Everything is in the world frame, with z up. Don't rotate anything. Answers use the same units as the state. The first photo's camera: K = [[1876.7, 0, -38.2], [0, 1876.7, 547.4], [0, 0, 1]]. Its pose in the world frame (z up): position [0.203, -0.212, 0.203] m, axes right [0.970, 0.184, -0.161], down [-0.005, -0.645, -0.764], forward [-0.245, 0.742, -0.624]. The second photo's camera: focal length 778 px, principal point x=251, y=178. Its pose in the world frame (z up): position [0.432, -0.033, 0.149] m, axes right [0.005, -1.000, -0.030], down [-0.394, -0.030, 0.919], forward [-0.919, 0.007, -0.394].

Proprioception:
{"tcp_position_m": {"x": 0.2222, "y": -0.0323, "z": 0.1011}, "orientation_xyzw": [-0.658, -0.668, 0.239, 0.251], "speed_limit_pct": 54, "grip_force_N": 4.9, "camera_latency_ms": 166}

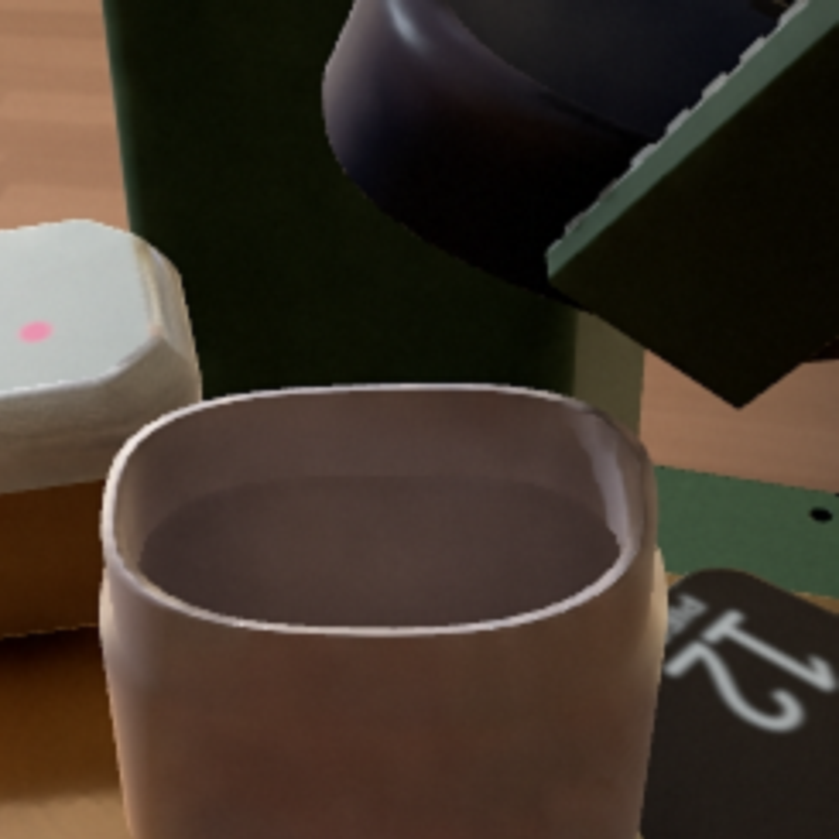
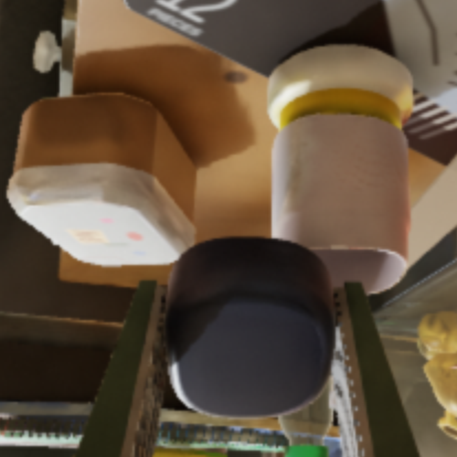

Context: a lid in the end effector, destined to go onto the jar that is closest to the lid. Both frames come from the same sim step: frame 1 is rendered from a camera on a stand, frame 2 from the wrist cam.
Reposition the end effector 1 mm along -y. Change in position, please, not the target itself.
{"x": 0.0000, "y": -0.0010, "z": 0.0000}
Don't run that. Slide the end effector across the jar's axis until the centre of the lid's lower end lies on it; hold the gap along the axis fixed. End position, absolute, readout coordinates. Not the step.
{"x": 0.1991, "y": -0.0598, "z": 0.1011}
